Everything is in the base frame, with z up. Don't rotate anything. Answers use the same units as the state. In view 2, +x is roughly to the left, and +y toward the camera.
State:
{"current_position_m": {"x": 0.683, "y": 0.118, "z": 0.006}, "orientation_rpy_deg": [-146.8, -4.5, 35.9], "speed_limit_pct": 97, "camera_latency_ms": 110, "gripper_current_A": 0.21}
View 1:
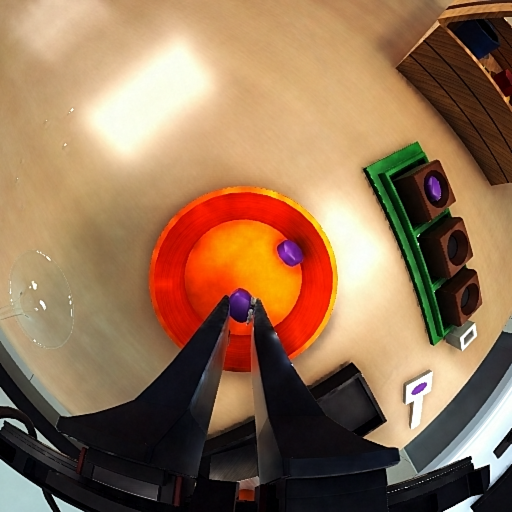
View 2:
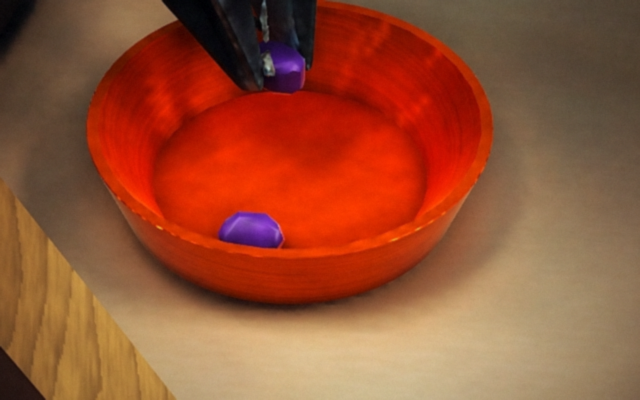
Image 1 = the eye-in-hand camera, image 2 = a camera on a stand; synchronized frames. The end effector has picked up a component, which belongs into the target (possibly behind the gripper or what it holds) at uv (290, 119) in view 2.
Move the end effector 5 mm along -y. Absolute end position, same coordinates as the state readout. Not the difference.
{"x": 0.683, "y": 0.113, "z": 0.006}
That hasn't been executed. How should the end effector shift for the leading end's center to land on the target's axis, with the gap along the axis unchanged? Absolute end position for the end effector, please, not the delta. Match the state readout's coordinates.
{"x": 0.680, "y": 0.124, "z": 0.006}
